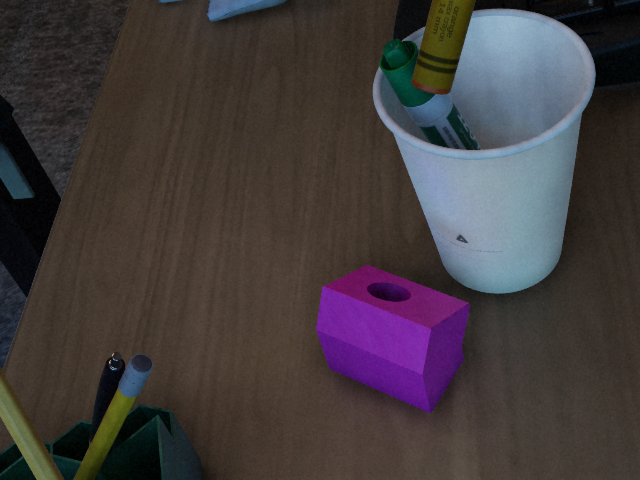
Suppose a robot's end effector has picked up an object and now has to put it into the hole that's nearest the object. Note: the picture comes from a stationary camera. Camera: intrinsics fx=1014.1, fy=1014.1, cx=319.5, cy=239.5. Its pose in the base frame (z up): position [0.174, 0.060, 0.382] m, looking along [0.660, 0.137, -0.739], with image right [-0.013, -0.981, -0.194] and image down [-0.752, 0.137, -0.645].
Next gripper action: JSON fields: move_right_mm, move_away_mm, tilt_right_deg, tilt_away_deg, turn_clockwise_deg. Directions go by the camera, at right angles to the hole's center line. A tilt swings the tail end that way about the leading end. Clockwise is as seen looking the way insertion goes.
{"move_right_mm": -2.4, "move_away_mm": 4.2, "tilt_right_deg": -5, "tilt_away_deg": 3, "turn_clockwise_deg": 0}
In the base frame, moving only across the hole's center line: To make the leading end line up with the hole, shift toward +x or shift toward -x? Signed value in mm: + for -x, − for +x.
-4.1
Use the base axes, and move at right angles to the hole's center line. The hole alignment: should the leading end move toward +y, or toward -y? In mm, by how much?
2.0 mm +y
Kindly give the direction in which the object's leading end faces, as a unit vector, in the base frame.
[-0.39, 0.38, -0.84]
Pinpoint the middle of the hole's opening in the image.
[389, 291]
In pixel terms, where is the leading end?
[430, 88]
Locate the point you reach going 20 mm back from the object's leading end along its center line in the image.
[443, 39]
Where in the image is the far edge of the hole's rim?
[390, 283]
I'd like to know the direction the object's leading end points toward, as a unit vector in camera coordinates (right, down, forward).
[-0.21, 0.88, 0.42]
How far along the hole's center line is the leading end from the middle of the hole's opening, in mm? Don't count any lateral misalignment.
91.2 mm
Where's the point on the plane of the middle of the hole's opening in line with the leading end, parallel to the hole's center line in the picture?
[393, 296]
